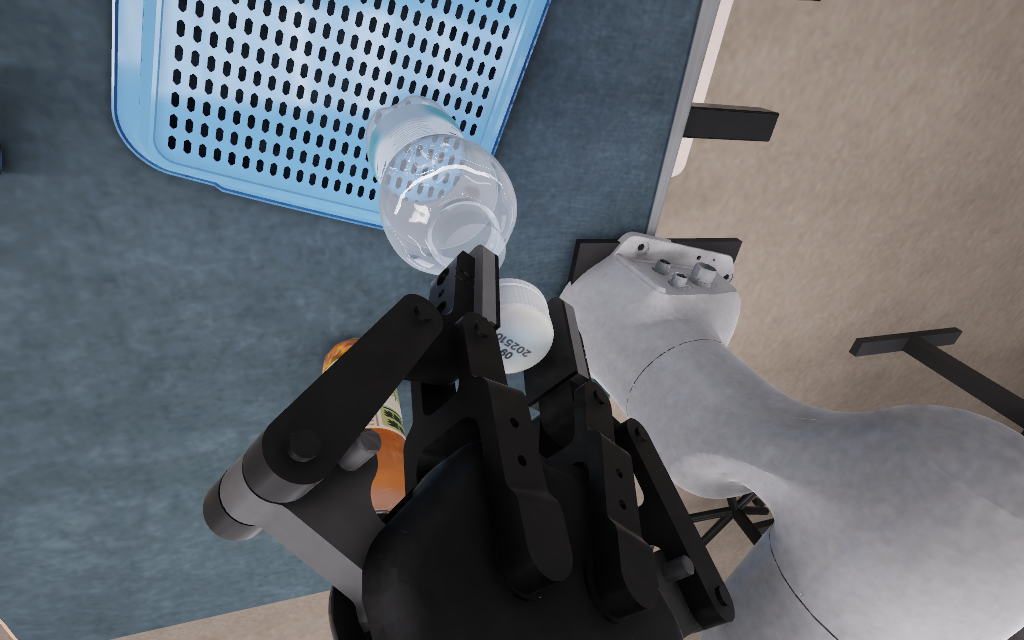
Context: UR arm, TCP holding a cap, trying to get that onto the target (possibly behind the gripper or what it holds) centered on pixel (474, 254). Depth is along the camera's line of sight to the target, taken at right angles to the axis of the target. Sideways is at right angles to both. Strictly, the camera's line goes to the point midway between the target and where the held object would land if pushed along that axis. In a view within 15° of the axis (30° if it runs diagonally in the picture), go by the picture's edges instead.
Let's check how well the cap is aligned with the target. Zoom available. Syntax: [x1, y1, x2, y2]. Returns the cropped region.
[400, 180, 580, 360]
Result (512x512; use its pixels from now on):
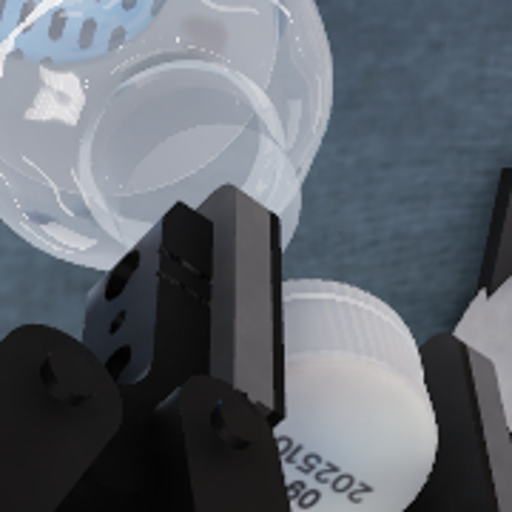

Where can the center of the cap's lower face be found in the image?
(297, 385)

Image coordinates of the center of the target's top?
(211, 211)

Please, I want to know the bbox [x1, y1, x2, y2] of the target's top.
[118, 123, 301, 294]

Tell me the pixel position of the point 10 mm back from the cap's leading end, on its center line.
(309, 434)

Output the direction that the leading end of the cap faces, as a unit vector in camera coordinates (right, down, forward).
[-0.15, -0.58, 0.80]

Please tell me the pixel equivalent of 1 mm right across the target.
7.5

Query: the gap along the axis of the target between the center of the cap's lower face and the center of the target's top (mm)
28

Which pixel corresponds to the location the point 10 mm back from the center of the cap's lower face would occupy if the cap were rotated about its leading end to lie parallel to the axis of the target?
(322, 430)

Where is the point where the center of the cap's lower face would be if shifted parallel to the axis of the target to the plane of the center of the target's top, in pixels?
(238, 276)

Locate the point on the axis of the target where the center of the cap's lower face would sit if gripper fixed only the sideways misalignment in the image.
(269, 316)

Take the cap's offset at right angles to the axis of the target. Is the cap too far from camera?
Yes

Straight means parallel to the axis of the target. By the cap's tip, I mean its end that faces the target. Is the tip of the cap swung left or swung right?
It's swung right.

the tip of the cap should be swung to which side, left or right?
left

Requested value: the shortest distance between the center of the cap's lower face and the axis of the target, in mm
11
